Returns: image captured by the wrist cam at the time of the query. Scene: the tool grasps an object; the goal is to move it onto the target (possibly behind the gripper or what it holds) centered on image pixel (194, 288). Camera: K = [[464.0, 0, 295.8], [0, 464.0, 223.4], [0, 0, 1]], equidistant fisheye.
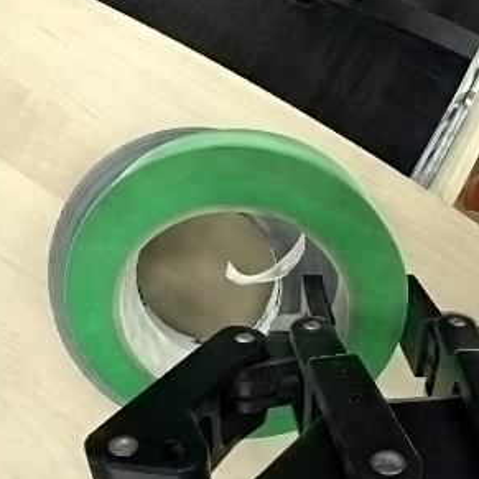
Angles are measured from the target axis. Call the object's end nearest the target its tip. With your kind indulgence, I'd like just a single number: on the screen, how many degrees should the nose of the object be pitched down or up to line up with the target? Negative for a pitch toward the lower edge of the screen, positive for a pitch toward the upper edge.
-19°
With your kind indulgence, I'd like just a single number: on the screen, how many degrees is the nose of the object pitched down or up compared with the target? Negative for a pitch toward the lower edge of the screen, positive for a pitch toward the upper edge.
+19°
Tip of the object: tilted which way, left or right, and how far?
3° to the right
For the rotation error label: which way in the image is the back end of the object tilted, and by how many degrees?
Left, 3°
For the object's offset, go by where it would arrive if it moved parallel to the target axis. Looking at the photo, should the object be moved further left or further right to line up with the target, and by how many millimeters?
Further left, 19 mm
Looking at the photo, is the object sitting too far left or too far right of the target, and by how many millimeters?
Too far right, 19 mm
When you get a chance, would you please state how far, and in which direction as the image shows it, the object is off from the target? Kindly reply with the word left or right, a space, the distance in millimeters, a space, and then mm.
right 19 mm
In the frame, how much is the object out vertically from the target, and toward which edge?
6 mm, toward the top edge
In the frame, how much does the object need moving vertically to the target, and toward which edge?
6 mm, toward the bottom edge
